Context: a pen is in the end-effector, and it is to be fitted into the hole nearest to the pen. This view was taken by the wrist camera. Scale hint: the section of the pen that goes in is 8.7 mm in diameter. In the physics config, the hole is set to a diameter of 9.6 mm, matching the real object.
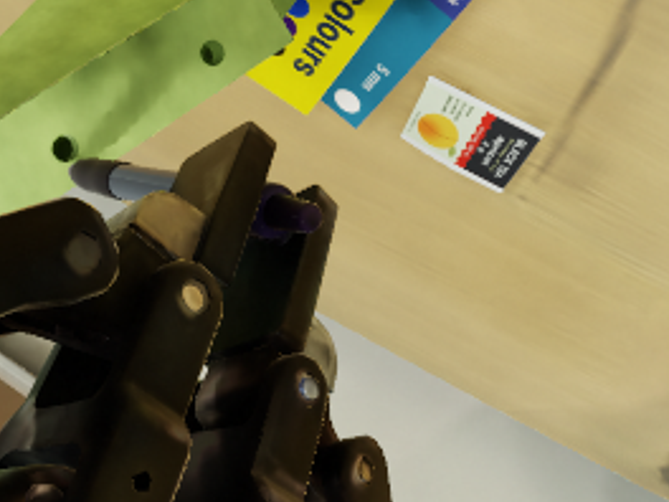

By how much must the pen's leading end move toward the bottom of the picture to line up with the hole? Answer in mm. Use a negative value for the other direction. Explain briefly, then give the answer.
Leading end at x=72, y=171, hole at x=65, y=148
Gap along the axis ≈ 2.4 mm
Pushed straight in, it lands at x=71, y=170
Its miss has a component of 22.3 px toward the bottom of the picture
Scale that way ≈ 2.86 px/mm
Offset = 22.3 / 2.86 = 7.8 mm
Answer: -7.8
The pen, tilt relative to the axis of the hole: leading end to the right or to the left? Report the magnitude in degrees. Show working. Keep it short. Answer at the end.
Leading end at x=72, y=171
50 mm back along its center line: x=122, y=181
If it were straight, that would be at x=103, y=178
The difference has a component of 18.8 px to the right
At about 3.48 px/mm, that's 18.8 / 3.48 = 5.4 mm
Its back end leans asin(5.4 / 50) = 6° that way, so its leading end points to the left
Answer: 6° left
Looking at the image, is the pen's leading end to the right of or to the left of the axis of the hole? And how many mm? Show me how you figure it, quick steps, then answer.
Leading end at x=72, y=171, hole at x=65, y=148
Gap along the axis ≈ 2.4 mm
Pushed straight in, it lands at x=71, y=170
Its miss has a component of 6.3 px to the right
Scale that way ≈ 2.82 px/mm
Offset = 6.3 / 2.82 = 2.2 mm
Answer: 2.2 mm right
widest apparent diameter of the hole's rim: 28 px
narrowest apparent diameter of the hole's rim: 27 px
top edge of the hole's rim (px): x=65, y=134
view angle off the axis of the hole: 9°
